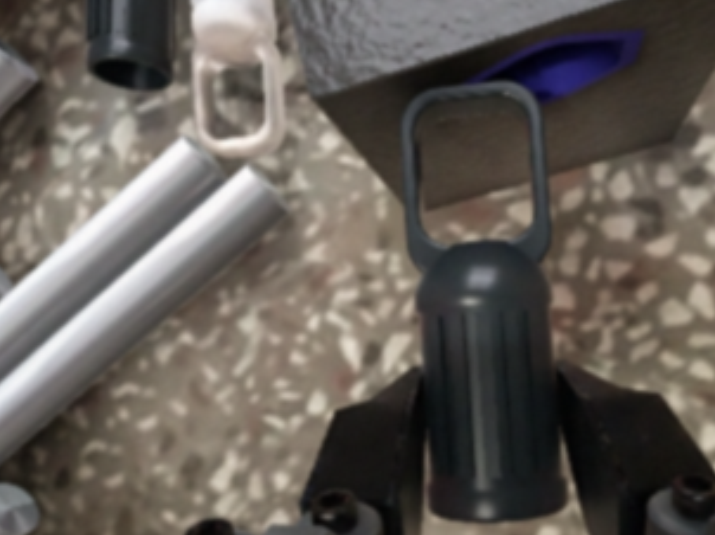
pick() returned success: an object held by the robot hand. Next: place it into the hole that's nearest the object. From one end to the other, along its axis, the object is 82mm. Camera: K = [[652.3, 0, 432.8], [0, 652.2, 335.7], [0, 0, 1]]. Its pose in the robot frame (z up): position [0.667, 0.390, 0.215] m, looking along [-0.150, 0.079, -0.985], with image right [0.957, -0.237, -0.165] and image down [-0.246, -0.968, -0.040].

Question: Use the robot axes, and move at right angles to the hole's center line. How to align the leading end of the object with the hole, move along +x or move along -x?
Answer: +x

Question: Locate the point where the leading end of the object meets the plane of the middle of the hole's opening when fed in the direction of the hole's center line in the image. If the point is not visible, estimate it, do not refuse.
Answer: (465, 81)

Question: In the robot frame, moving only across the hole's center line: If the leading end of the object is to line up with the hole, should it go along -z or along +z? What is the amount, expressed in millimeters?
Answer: 8.8 mm -z

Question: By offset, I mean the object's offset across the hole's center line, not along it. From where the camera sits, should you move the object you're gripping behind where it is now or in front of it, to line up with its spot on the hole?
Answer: Behind

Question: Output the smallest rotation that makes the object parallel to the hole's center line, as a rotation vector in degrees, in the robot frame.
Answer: [-1, 0, 10]

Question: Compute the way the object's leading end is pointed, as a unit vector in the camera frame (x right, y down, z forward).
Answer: [-0.07, -1.00, 0.04]

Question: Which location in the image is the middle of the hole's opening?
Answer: (545, 75)

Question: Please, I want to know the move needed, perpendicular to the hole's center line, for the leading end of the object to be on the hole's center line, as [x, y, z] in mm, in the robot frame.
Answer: [16.3, 0.0, -8.8]

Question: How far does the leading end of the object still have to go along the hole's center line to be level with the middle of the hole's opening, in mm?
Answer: 2.5 mm

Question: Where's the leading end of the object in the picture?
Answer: (468, 93)

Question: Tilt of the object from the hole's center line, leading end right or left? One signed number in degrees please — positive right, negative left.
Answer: +10
